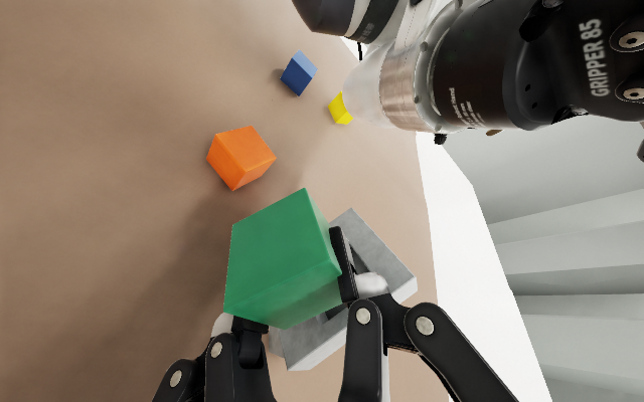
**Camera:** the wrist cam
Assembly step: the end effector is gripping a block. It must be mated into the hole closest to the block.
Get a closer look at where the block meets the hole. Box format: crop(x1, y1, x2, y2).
crop(220, 152, 470, 402)
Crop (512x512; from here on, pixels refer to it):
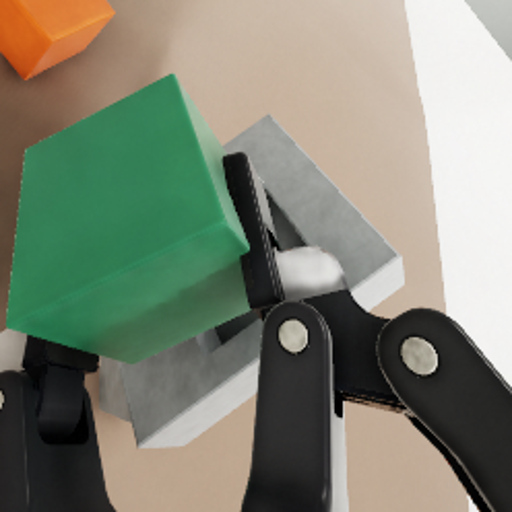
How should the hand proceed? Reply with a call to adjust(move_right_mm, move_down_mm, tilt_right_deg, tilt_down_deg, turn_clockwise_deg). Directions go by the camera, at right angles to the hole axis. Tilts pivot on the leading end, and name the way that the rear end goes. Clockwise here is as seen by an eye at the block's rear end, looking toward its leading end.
adjust(4.9, -8.4, -1, 1, -10)
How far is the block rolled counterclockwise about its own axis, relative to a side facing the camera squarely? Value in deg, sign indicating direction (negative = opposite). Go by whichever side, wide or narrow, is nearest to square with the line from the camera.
-31
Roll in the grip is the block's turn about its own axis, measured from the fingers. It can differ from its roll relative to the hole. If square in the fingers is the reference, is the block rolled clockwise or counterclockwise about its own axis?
counterclockwise
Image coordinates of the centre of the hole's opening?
[231, 250]
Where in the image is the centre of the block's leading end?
[188, 250]
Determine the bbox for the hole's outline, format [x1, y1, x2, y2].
[155, 167, 327, 358]
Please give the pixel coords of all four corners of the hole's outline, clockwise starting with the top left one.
[155, 235], [252, 167], [327, 269], [203, 358]
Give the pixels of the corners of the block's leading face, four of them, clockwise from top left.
[115, 218], [232, 160], [287, 294], [131, 366]
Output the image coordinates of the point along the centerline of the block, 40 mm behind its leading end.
[121, 193]
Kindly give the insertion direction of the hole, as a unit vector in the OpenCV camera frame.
[0.39, 0.61, 0.69]
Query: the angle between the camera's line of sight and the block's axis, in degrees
32 deg
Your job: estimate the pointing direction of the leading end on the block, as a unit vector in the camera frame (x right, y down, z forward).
[0.38, 0.62, 0.68]
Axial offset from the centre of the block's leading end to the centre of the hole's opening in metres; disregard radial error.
0.0272 m
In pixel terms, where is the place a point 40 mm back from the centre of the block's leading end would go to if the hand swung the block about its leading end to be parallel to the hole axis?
[119, 196]
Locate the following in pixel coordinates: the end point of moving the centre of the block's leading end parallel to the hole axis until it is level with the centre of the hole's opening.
[219, 275]
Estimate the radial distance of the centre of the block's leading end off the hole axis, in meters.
0.0097 m
